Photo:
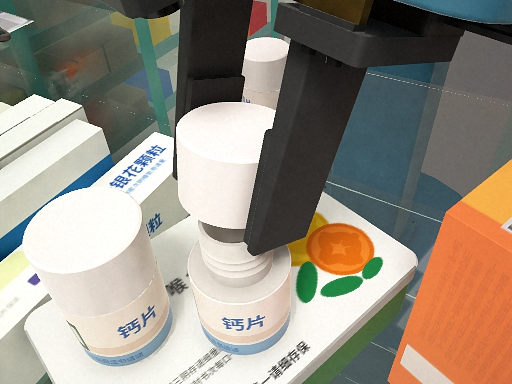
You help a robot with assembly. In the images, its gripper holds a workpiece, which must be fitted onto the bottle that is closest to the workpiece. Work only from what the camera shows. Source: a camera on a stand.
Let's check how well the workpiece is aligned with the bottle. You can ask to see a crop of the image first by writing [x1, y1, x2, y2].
[150, 80, 360, 290]
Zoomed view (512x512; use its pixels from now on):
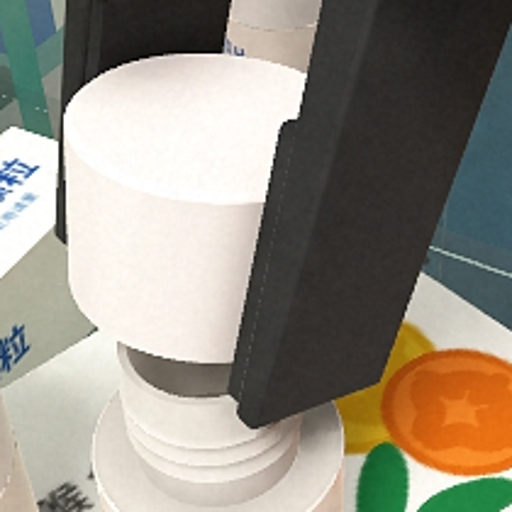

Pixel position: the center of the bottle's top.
(206, 336)

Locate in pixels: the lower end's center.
(206, 274)

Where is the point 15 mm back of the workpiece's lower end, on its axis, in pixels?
(211, 189)

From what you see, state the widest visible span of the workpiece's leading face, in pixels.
273

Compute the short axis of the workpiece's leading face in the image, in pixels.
162

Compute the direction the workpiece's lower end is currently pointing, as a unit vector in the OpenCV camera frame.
[-0.07, 0.80, 0.59]

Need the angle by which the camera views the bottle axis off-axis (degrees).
43.9

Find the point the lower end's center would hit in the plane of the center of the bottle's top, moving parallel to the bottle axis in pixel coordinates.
(208, 293)

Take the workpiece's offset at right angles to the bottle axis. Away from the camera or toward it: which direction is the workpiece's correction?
Toward the camera.

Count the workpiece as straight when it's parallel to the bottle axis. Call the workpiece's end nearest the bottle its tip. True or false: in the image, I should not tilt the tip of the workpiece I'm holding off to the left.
True

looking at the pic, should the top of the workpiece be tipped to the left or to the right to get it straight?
left

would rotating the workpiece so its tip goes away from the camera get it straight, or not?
yes

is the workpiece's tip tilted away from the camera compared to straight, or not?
no
